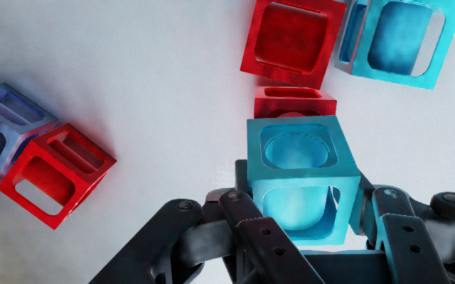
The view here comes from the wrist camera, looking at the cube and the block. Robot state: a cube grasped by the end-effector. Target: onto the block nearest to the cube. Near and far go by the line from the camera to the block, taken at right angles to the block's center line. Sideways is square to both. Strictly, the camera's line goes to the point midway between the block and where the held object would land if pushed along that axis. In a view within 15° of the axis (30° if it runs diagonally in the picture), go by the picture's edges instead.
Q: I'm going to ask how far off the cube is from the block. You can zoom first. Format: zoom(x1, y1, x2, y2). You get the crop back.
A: zoom(160, 60, 370, 270)
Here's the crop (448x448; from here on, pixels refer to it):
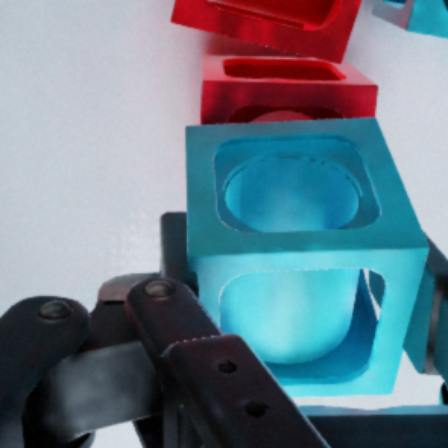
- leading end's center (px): (274, 194)
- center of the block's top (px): (285, 166)
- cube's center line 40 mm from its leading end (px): (302, 314)
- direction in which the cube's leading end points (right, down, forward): [0.00, -0.60, 0.80]
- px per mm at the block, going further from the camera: 3.6
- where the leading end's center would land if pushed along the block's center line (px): (270, 181)

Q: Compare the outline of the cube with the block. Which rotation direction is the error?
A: Counterclockwise

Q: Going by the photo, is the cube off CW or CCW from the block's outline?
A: It's off 2° CCW.

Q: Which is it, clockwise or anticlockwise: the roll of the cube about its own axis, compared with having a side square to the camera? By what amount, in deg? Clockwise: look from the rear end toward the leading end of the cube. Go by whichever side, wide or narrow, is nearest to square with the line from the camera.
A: clockwise, 13°

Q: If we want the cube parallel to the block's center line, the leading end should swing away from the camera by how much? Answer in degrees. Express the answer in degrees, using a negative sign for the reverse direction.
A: 19

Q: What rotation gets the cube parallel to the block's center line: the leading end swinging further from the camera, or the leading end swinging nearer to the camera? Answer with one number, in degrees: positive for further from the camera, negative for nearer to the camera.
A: 19

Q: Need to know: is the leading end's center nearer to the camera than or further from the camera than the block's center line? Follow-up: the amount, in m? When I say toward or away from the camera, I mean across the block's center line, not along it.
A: further, 0.0027 m

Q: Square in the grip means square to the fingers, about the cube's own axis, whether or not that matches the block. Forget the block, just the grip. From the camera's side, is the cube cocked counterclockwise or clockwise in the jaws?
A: counterclockwise
